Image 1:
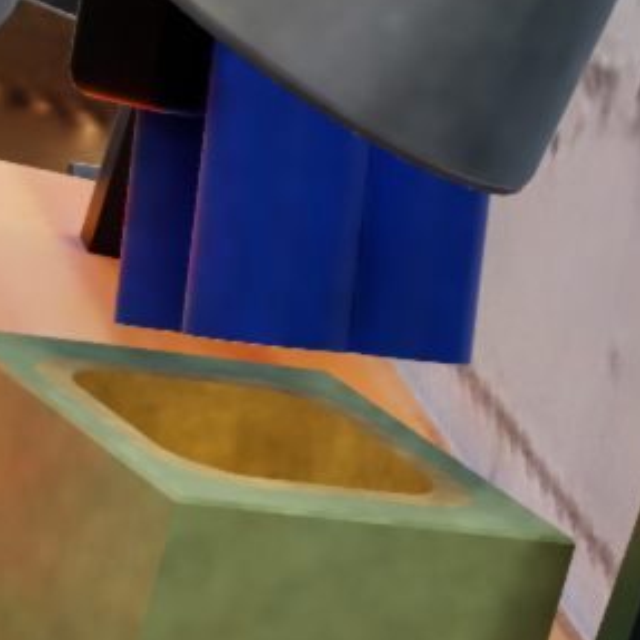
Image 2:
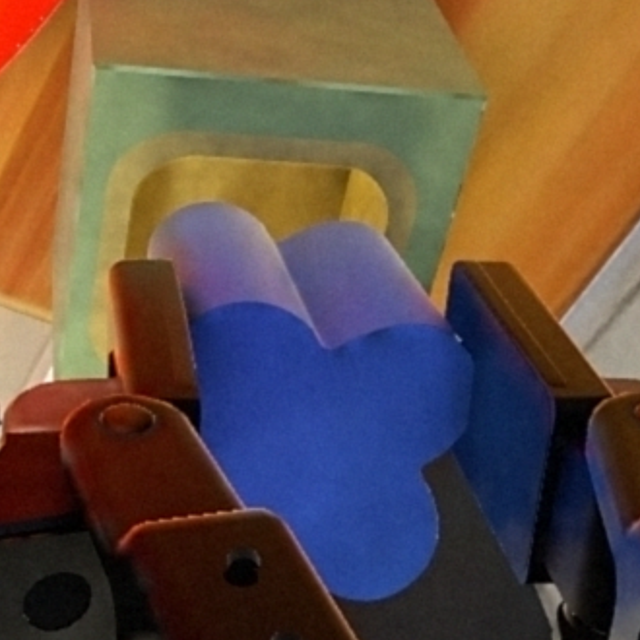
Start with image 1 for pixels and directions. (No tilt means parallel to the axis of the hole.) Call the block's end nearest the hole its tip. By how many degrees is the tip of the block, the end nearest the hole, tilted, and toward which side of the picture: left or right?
8.8° to the right
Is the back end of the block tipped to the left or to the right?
left
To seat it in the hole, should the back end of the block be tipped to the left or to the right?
right
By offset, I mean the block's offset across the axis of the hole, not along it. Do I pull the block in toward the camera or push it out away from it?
Push it out away from the camera, 2 mm.
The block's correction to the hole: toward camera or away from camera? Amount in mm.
Away from camera, 2 mm.
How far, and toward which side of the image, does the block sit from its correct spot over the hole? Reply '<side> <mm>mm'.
right 2mm
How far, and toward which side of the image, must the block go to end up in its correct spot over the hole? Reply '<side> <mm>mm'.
left 2mm
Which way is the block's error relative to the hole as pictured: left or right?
Right
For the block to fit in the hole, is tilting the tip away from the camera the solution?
Yes
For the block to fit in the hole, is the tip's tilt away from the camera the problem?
No
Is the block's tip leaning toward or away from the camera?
It's leaning toward the camera.
